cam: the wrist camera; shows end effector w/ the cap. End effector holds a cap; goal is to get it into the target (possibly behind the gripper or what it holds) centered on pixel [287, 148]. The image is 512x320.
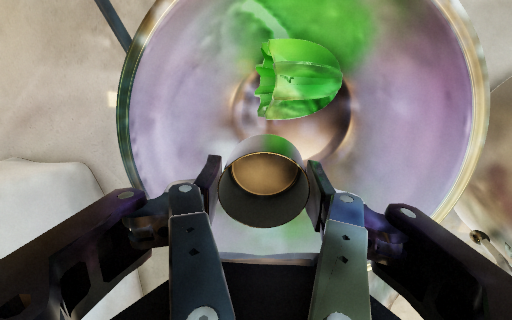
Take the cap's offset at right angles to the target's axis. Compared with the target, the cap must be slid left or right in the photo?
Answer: Right

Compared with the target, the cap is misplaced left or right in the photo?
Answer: Left

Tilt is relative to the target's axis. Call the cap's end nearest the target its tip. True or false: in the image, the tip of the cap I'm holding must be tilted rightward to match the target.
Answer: True

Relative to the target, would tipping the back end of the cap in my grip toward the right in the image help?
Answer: No

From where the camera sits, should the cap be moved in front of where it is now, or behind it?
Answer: in front

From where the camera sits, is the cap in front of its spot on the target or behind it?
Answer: behind

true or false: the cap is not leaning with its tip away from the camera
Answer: true

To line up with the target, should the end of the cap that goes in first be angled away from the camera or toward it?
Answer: away
